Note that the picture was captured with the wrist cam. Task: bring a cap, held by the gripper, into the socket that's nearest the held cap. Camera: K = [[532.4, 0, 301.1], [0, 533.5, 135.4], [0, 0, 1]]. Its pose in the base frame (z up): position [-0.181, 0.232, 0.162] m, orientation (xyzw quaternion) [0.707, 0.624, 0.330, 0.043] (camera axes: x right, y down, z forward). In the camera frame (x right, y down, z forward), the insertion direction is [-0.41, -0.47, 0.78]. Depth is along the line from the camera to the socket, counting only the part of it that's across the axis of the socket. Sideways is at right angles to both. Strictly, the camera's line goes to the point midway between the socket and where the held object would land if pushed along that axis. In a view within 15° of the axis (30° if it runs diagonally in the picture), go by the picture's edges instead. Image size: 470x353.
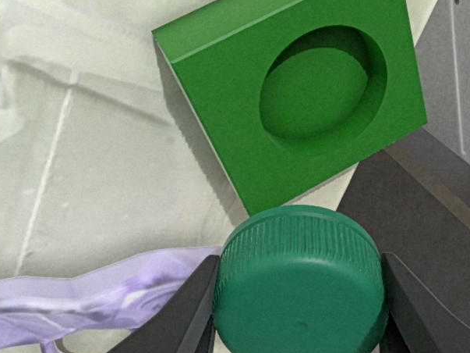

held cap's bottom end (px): [299, 270]
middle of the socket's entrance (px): [326, 94]
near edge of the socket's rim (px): [291, 42]
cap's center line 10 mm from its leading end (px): [299, 298]
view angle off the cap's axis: 43°
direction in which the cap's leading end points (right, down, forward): [0.01, -0.48, 0.88]
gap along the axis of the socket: 0.0414 m
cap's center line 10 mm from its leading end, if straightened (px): [316, 297]
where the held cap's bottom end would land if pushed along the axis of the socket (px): [247, 185]
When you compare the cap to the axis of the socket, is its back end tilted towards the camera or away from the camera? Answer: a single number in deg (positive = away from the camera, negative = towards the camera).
-16
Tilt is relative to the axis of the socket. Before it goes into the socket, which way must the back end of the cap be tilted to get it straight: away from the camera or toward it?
The back end must be tilted 16° away from the camera.
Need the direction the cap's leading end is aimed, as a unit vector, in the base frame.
[0.05, 0.42, -0.91]
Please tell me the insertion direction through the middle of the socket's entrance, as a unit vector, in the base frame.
[0.00, 0.00, -1.00]
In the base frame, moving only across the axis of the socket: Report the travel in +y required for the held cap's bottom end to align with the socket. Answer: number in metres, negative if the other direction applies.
0.0279
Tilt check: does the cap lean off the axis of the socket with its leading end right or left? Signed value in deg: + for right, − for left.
19
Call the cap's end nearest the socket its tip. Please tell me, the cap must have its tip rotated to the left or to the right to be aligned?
To the left.
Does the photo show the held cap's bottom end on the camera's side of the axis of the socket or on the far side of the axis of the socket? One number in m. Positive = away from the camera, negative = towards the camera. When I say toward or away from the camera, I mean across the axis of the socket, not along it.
0.0087
